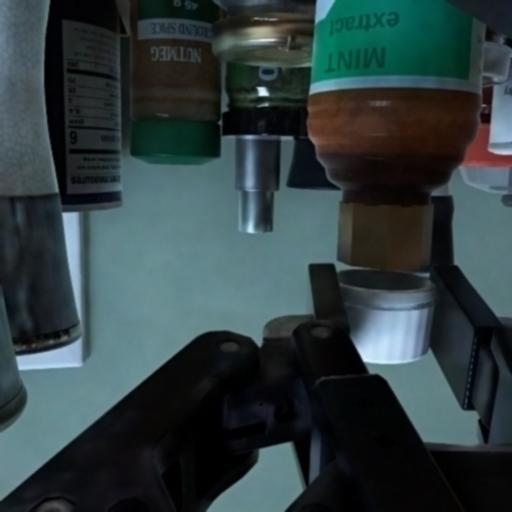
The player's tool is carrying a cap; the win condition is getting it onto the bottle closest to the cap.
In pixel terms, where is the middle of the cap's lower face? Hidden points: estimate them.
(380, 279)
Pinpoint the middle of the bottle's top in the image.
(382, 262)
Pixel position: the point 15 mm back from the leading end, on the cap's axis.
(377, 332)
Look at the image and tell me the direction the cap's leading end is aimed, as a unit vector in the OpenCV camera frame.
[0.02, -0.98, -0.18]
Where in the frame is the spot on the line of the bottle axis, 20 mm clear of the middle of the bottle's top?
(378, 333)
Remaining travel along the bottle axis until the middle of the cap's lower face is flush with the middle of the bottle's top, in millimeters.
4.4 mm
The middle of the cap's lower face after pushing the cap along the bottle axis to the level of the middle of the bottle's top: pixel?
(381, 263)
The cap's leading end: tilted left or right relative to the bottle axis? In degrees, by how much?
0°
